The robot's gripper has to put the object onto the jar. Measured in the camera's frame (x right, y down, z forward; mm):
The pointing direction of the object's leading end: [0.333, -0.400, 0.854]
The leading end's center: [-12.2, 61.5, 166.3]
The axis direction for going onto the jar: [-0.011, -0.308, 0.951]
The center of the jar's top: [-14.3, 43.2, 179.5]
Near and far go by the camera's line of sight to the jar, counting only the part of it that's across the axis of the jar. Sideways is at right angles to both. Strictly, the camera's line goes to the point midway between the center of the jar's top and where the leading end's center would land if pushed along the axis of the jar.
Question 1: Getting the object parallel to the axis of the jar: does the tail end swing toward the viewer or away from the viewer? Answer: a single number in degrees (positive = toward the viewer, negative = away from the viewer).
10
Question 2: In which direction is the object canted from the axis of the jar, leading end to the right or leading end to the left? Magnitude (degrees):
Right, 19 degrees
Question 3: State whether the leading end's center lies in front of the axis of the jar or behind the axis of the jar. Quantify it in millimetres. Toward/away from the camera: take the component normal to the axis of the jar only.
Behind, 13.1 mm
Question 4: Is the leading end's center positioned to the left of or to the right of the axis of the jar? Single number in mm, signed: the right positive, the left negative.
3.4
